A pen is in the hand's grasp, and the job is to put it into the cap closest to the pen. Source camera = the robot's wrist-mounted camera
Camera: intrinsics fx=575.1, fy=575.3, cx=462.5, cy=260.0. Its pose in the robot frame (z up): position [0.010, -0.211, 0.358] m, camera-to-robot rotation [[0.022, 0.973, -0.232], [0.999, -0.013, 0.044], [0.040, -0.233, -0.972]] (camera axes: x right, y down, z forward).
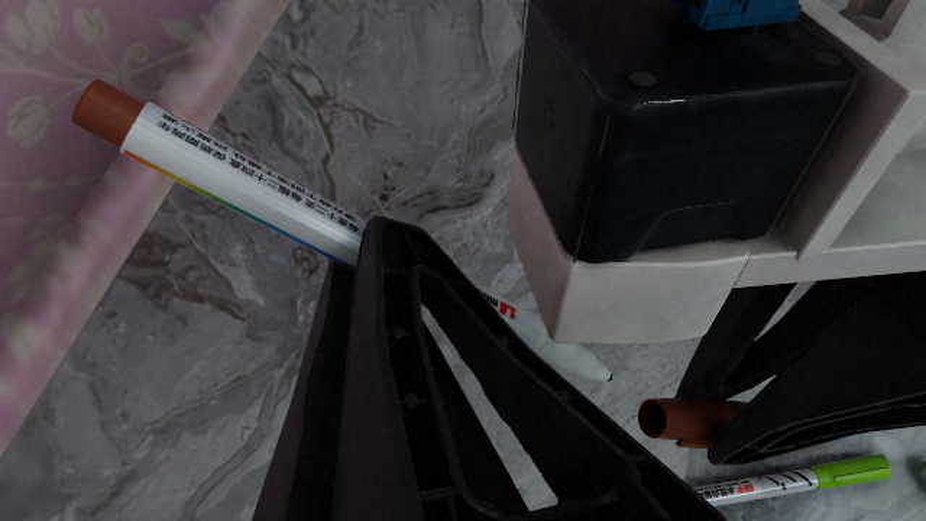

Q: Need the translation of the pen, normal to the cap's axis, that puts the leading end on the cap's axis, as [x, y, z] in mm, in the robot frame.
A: [9.8, -1.4, -1.6]

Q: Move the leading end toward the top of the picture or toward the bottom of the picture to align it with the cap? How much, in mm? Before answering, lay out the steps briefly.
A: Leading end at (611, 378), cap at (651, 418)
Gap along the axis ≈ 16.3 mm
Pushed straight in, it lands at (655, 381)
Its miss has a component of 36.5 px toward the top of the picture
Scale that way ≈ 3.68 px/mm
Offset = 36.5 / 3.68 = 9.9 mm
Final answer: Down, 9.9 mm

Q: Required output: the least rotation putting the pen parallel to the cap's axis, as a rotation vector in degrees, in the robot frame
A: [7, 7, 15]

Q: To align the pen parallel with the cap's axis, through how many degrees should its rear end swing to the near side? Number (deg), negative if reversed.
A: -7

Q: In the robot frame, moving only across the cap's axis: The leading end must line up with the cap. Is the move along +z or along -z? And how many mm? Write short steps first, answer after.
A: Move toward the bottom of the picture ≈ 9.9 mm, along [1.00, -0.07, -0.01]
Move to the far side ≈ 1.6 mm, along [-0.05, -0.44, -0.90]
z: 9.9 × -0.01 + 1.6 × -0.9 = -1.5 mm
Final answer: -z, 1.5 mm

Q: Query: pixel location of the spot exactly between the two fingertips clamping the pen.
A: (377, 249)

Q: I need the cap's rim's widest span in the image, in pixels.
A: 35 px

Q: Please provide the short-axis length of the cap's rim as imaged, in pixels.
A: 25 px

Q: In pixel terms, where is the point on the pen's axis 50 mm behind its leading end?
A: (468, 303)

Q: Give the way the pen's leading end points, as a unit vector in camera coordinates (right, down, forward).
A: [0.77, 0.44, 0.47]

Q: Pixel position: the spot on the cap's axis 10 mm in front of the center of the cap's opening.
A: (625, 417)

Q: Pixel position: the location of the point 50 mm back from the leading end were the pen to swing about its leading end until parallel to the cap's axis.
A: (444, 366)
